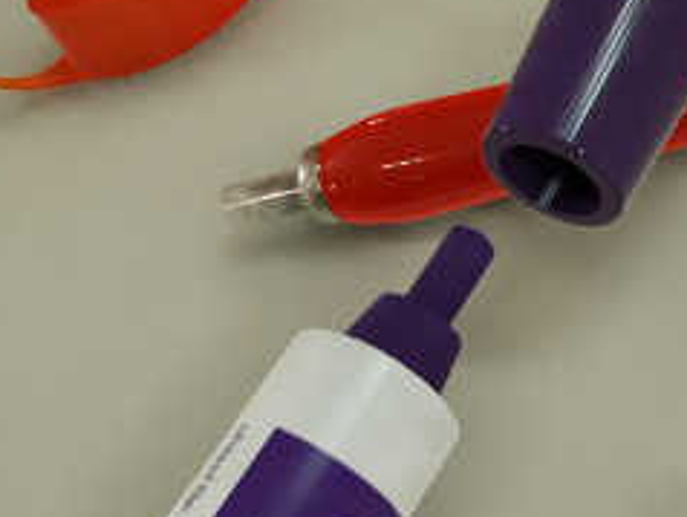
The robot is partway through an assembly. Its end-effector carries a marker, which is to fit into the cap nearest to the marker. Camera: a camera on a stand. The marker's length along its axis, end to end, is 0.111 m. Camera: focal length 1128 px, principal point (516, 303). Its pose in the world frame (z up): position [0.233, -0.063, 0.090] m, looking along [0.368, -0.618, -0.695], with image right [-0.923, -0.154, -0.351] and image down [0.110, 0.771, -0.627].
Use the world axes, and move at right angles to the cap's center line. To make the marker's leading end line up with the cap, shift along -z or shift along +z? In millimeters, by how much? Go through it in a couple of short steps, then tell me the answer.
Move right ≈ 3.6 mm, along [-0.74, 0.21, -0.64]
Move farther from the camera ≈ -0.2 mm, along [0.57, -0.31, -0.76]
z: 3.6 × -0.64 + -0.2 × -0.76 = -2.2 mm
Final answer: 2.2 mm -z
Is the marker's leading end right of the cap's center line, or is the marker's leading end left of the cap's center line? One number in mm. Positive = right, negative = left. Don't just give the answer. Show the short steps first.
Leading end at (482, 227), cap at (549, 181)
Gap along the axis ≈ 7.8 mm
Pushed straight in, it lands at (517, 164)
Its miss has a component of 36.4 px left
Scale that way ≈ 10.13 px/mm
Offset = 36.4 / 10.13 = 3.6 mm
Final answer: -3.6
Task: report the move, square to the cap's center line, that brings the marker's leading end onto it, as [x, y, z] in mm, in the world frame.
[-2.8, 0.8, -2.1]
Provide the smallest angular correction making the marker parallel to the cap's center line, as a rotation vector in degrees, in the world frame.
[-5, 2, 0]
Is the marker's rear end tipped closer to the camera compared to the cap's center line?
Yes
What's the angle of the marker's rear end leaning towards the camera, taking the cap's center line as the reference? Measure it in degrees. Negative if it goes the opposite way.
+4
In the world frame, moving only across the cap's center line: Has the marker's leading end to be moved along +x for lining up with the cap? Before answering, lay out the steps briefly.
Move right ≈ 3.6 mm, along [-0.74, 0.21, -0.64]
Move farther from the camera ≈ -0.2 mm, along [0.57, -0.31, -0.76]
x: 3.6 × -0.74 + -0.2 × 0.57 = -2.8 mm
Final answer: No
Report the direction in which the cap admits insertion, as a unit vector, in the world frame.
[-0.36, -0.93, 0.11]
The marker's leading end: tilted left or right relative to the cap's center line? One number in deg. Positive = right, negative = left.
+4
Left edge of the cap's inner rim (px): (499, 153)
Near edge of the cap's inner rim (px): (563, 157)
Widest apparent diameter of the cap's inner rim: 113 px
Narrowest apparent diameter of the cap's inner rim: 52 px
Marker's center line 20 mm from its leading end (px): (372, 394)
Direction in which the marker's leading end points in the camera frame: [0.47, -0.77, 0.43]
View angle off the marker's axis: 62°
